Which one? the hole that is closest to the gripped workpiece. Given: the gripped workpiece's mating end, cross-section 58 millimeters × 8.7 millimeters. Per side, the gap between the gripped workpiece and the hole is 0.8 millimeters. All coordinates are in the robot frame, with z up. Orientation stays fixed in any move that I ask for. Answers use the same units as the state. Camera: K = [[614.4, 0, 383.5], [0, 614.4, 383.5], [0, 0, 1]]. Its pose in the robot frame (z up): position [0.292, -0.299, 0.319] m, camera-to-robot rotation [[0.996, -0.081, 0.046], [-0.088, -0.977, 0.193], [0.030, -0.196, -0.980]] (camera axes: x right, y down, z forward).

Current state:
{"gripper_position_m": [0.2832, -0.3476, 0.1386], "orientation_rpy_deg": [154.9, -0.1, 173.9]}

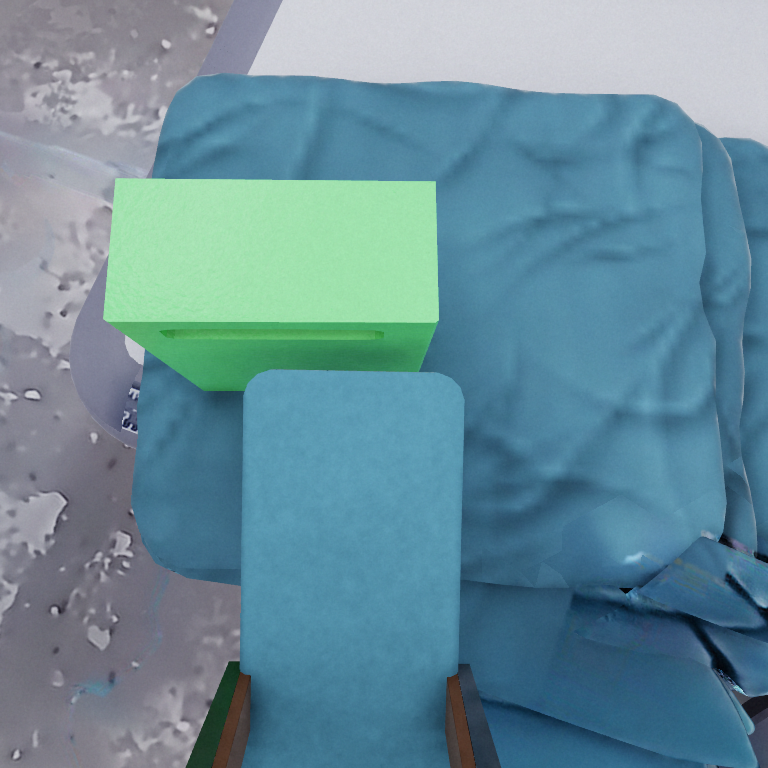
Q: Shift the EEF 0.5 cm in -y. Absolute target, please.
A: [0.2832, -0.3526, 0.1386]
